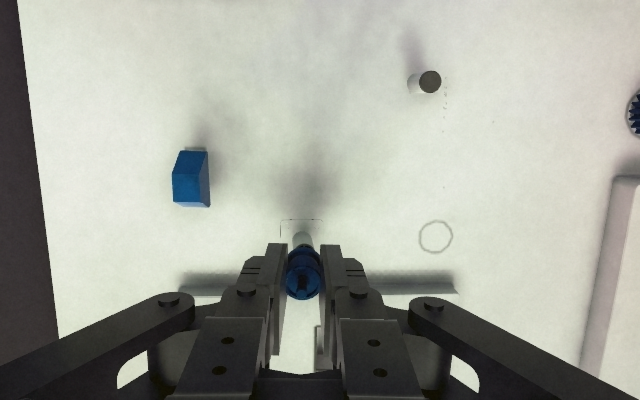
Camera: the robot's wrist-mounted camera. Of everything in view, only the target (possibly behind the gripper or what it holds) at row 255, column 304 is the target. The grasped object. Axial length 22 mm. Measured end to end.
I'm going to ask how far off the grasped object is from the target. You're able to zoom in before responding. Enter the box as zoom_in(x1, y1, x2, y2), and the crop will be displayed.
zoom_in(270, 220, 370, 320)
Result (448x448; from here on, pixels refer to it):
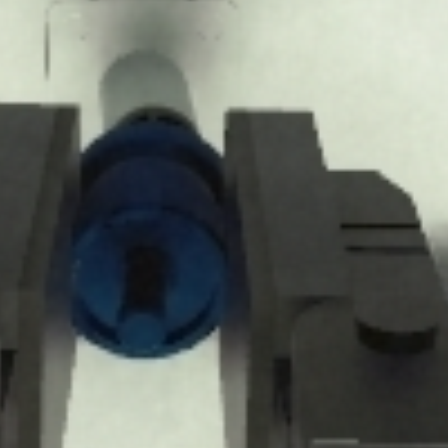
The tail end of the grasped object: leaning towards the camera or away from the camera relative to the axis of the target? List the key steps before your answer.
If it were straight, the grasped object would be seen about 22° from end-on
It's seen about 26° from end-on
Its tail end leans 26 - 22 = 4° away from the camera, so its leading end points towards the camera
Answer: away
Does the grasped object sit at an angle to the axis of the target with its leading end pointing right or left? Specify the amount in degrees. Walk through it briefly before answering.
Leading end at (151, 195)
20 mm back along its center line: (146, 314)
If it were straight, that would be at (162, 297)
The difference has a component of 17.4 px left
At about 13.67 px/mm, that's 17.4 / 13.67 = 1.3 mm
Its tail end leans asin(1.3 / 20) = 4° that way, so its leading end points right
Answer: 4° right
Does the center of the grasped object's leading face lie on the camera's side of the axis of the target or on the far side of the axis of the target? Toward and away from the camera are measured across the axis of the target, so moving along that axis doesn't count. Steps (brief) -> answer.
Leading end at (151, 195), target at (154, 158)
Gap along the axis ≈ 1.5 mm
Pushed straight on, it lands at (150, 188)
Its miss has a component of 29.2 px away from the camera
Scale that way ≈ 11.24 px/mm
Offset = 29.2 / 11.24 = 2.6 mm
Answer: far side
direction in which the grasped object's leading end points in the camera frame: [-0.02, -0.30, 0.95]
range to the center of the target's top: 16.6 cm
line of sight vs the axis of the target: 21°
